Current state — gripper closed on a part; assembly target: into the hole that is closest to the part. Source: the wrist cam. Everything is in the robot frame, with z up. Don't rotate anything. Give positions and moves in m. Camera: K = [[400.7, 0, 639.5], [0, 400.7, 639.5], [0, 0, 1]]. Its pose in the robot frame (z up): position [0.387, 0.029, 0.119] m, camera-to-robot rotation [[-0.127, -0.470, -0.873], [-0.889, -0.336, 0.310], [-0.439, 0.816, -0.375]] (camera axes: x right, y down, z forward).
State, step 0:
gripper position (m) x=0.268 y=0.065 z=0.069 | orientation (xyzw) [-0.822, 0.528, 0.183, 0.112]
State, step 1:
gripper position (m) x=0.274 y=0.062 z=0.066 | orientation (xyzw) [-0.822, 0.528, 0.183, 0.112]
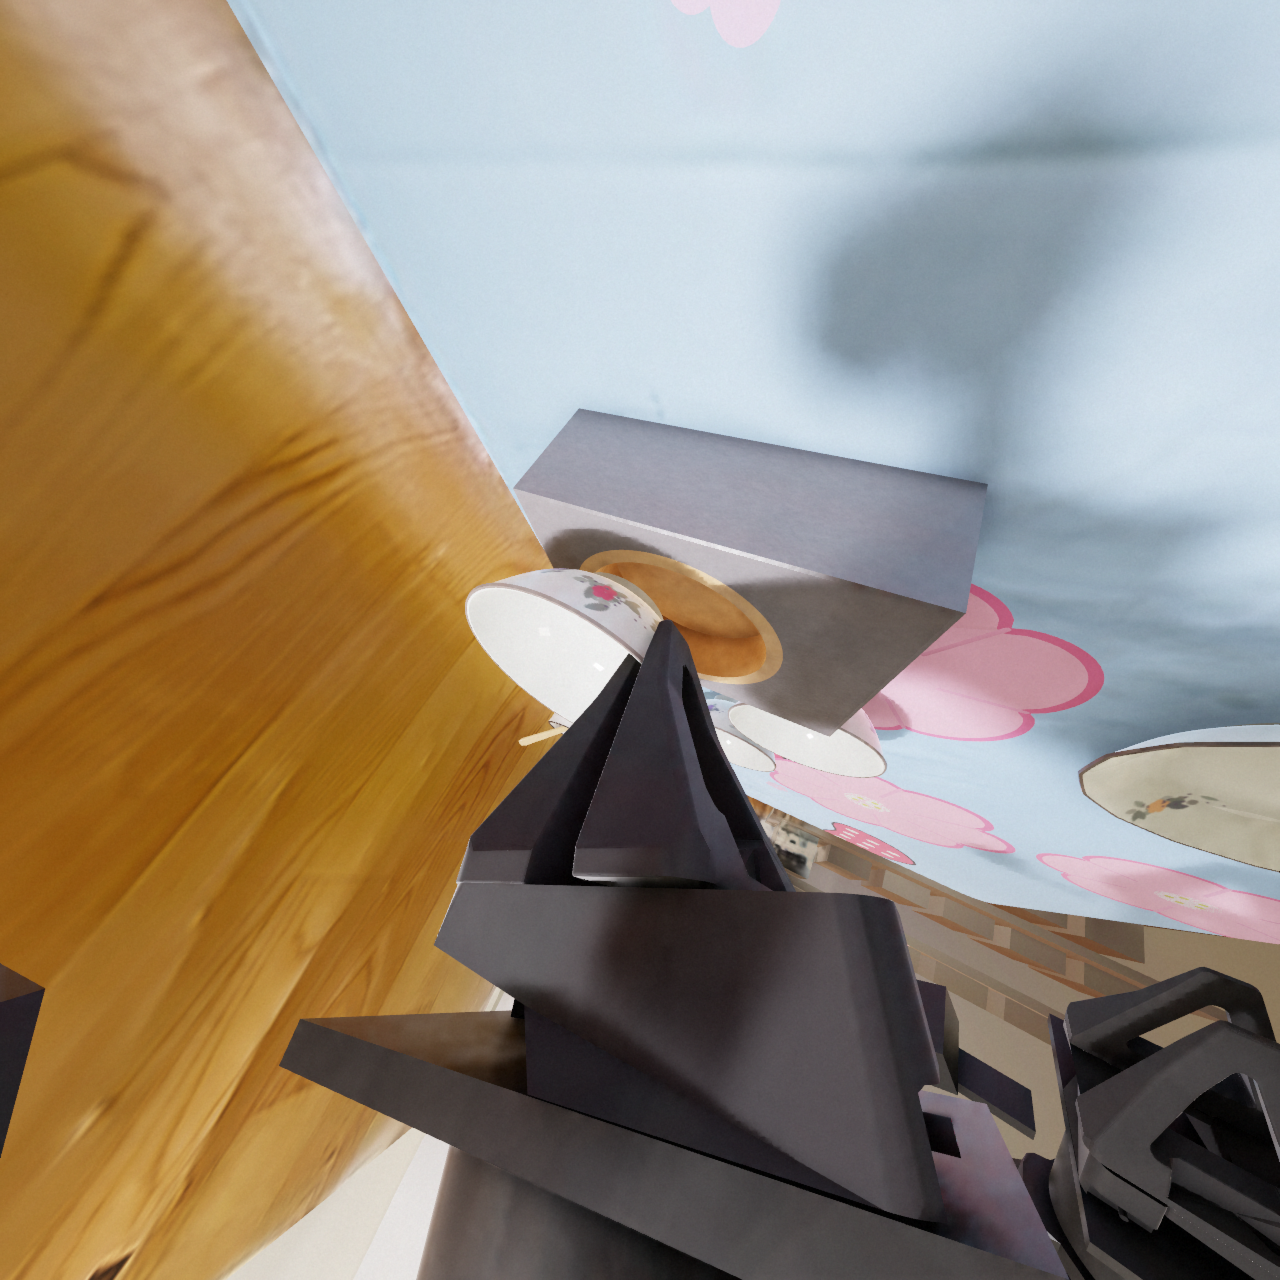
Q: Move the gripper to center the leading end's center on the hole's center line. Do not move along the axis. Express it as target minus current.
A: x=-0.010 y=-0.020 z=0.000
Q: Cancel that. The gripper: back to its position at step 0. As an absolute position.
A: x=0.268 y=0.065 z=0.069
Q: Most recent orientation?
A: [-0.822, 0.528, 0.183, 0.112]
